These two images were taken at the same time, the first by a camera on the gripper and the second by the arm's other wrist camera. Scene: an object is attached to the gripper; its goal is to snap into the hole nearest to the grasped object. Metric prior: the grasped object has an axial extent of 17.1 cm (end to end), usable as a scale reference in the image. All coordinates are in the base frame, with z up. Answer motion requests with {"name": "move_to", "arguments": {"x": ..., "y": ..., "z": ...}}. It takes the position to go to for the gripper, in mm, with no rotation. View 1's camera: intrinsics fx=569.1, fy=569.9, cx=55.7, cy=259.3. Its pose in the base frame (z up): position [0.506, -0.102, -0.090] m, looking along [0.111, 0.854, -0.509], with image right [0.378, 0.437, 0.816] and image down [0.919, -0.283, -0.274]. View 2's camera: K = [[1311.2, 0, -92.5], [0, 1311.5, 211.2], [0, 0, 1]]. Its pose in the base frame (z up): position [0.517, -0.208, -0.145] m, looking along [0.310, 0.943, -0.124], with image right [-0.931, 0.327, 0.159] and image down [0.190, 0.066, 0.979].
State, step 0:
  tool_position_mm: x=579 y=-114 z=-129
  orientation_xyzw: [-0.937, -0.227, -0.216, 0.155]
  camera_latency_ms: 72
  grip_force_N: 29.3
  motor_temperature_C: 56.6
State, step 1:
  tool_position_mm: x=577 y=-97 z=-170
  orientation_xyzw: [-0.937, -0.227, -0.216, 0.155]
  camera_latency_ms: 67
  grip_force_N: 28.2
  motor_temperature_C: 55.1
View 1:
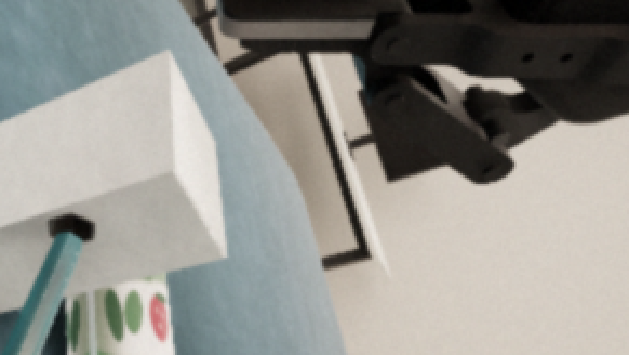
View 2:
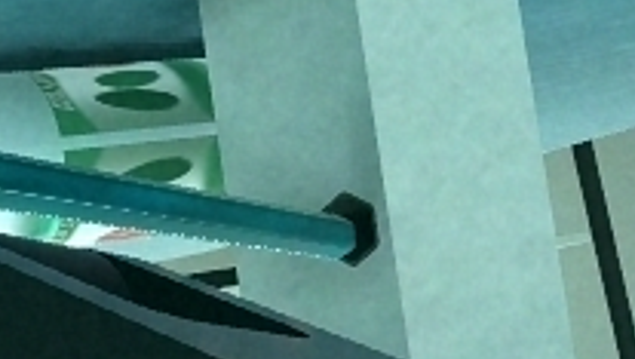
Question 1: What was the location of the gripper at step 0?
x=579 y=-114 z=-129
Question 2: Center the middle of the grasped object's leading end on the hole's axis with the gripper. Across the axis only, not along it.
{"name": "move_to", "arguments": {"x": 579, "y": -96, "z": -171}}
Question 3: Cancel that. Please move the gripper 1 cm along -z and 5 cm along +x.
{"name": "move_to", "arguments": {"x": 627, "y": -97, "z": -180}}
